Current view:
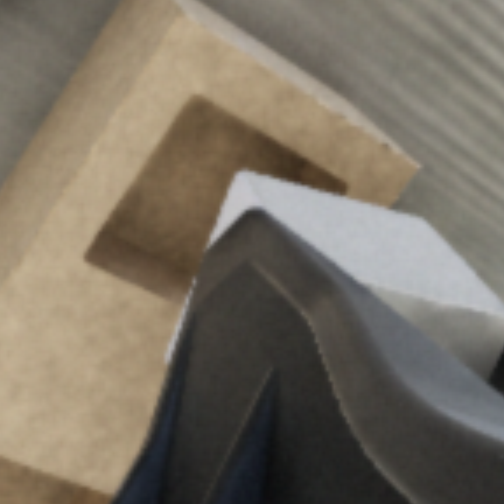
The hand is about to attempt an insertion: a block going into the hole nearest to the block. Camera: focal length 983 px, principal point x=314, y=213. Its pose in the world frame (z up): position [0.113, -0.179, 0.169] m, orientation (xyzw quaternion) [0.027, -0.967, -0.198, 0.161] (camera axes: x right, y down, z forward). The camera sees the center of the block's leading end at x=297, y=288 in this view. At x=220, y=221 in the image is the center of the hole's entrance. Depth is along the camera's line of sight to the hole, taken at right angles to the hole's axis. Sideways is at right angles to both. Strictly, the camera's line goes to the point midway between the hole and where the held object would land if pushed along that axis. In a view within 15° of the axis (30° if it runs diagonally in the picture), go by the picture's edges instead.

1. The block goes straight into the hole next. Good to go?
Not yet. Turn the block 14° clockwise, as seen from its tail end. Shift the block 0.0047 m left and 0.0059 m to the near side. Then guide it straight in.
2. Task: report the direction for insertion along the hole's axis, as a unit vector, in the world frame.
[0.00, 0.00, -1.00]
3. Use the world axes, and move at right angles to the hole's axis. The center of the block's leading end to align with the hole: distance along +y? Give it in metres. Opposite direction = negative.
-0.0025
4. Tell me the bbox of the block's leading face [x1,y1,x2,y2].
[162, 165, 428, 395]
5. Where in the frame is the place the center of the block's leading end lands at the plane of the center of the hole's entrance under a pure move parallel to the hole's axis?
x=264, y=235
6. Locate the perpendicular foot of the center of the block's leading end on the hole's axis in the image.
x=248, y=274
